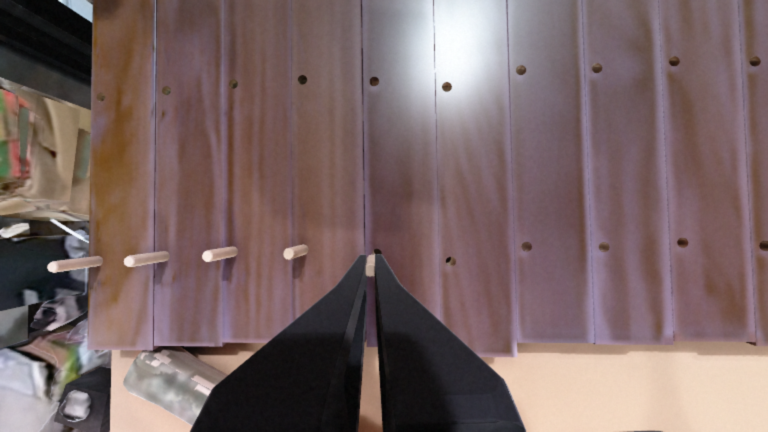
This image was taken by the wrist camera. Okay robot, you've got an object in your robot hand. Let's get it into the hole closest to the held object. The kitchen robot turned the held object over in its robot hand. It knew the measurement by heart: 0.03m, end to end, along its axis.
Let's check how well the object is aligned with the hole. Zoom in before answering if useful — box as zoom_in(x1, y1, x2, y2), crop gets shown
zoom_in(330, 210, 430, 310)
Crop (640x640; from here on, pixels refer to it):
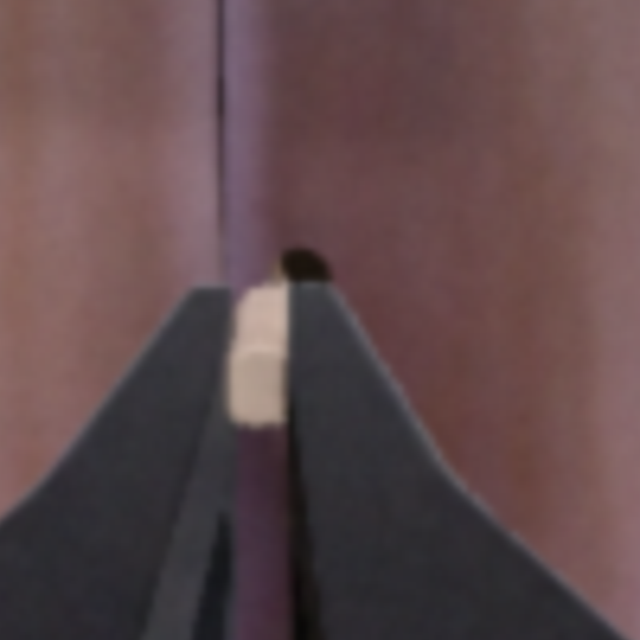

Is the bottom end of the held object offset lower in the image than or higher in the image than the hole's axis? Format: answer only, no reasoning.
lower

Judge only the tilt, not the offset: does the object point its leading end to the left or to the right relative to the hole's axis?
left

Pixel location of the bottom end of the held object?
(268, 317)

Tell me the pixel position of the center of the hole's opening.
(299, 279)

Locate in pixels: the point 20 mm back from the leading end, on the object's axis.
(262, 359)

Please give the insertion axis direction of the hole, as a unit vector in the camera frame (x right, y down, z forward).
[0.05, 0.02, 1.00]

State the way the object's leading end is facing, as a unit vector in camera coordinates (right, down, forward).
[-0.03, 0.02, 1.00]

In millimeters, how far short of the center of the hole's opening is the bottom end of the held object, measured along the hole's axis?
Unclear when looking along the axis: roughly 0 to 11 mm. A side view would help.

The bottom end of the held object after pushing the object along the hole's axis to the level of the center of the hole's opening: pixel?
(271, 312)

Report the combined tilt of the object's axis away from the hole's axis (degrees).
4
